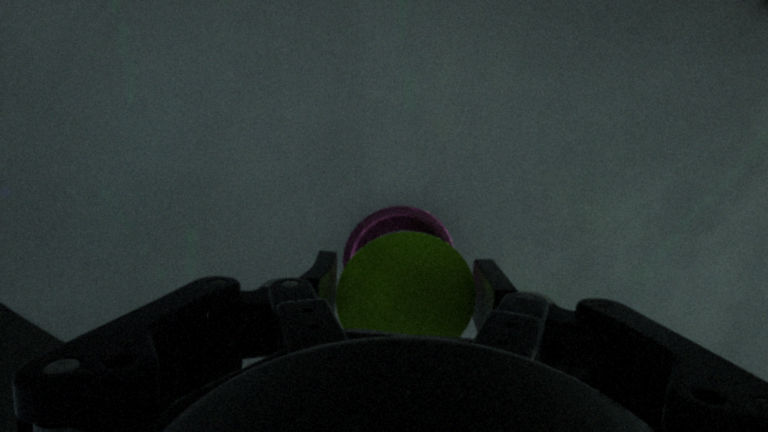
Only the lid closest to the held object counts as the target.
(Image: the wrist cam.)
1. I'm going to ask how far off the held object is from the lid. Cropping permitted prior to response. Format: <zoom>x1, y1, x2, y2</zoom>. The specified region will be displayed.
<zoom>300, 160, 460, 320</zoom>
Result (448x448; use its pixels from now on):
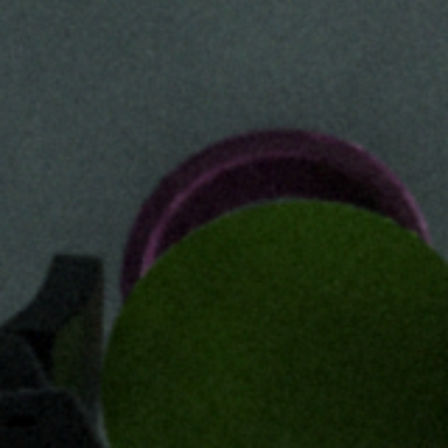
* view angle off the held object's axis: 13 degrees
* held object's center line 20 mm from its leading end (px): [282, 341]
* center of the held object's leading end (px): [282, 310]
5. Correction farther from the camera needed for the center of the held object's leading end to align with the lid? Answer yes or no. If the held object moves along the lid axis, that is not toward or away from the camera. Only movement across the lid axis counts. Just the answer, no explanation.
no
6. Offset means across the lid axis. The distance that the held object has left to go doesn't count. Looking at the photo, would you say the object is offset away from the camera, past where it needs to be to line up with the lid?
Yes
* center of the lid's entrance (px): [277, 280]
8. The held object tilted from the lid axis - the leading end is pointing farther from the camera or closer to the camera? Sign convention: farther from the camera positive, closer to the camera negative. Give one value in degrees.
+4
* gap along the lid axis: 7.7 mm
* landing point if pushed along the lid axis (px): [281, 296]
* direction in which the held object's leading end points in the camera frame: [0.04, -0.10, 0.99]
